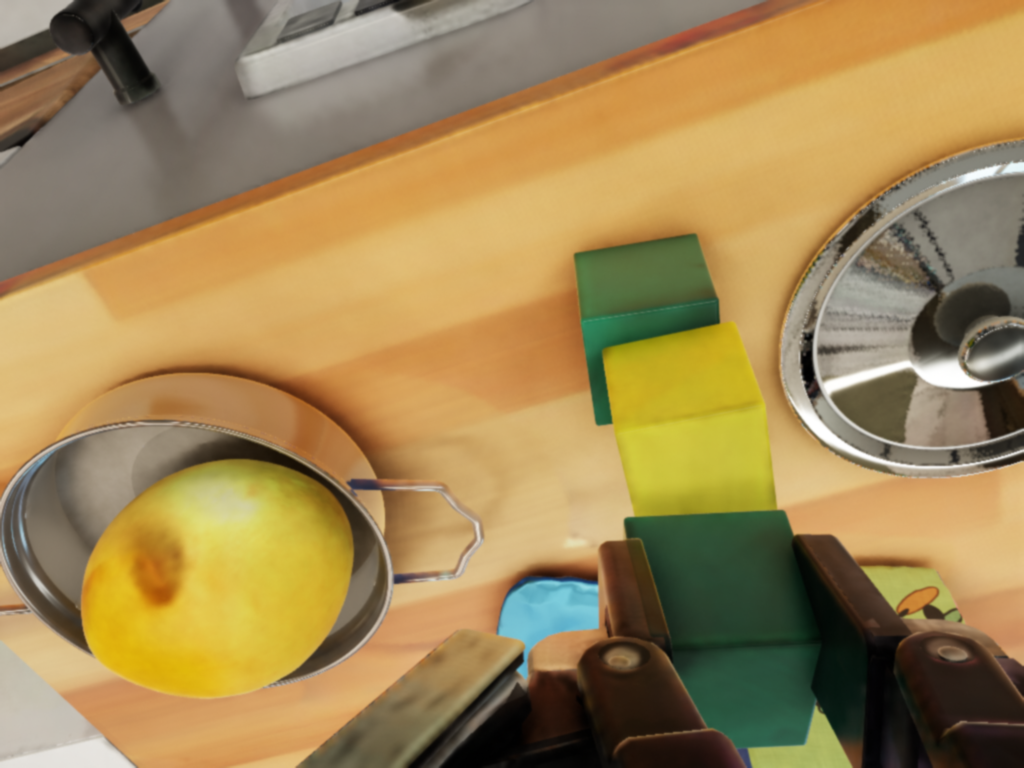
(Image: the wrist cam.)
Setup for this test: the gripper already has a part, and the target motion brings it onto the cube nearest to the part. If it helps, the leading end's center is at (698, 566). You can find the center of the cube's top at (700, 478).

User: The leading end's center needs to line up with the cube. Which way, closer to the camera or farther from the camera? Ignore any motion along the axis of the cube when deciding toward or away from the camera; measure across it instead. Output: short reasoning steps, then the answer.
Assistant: Leading end at (698, 566), cube at (700, 478)
Gap along the axis ≈ 16.2 mm
Pushed straight on, it lands at (685, 506)
Its miss has a component of 24.5 px farther from the camera
Scale that way ≈ 3.63 px/mm
Offset = 24.5 / 3.63 = 6.7 mm
=> Closer

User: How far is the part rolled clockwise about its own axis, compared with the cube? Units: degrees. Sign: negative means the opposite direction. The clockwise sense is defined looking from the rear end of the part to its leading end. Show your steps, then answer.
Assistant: Across its leading end, its midline runs from (621, 570) to (776, 563)
Matched to the cube, that would run from (622, 579) to (776, 553)
So it's rolled about 10° clockwise
=> 10

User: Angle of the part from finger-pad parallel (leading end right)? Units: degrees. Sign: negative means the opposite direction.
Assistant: -1

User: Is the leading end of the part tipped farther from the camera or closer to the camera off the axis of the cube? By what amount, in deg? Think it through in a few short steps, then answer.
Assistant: Leading end at (698, 566)
20 mm back along its center line: (719, 654)
If it were straight, that would be at (718, 654)
The difference has a component of 0.6 px farther from the camera
At about 3.64 px/mm, that's 0.6 / 3.64 = 0.2 mm
Its rear end leans asin(0.2 / 20) = 1° that way, so its leading end points closer to the camera
=> 1° closer

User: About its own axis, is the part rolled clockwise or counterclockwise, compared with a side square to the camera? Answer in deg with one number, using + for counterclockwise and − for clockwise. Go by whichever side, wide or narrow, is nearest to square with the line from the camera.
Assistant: -13
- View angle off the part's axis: 49°
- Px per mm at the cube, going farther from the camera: 3.7
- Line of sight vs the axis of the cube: 44°
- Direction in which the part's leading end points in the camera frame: [-0.02, -0.60, 0.80]
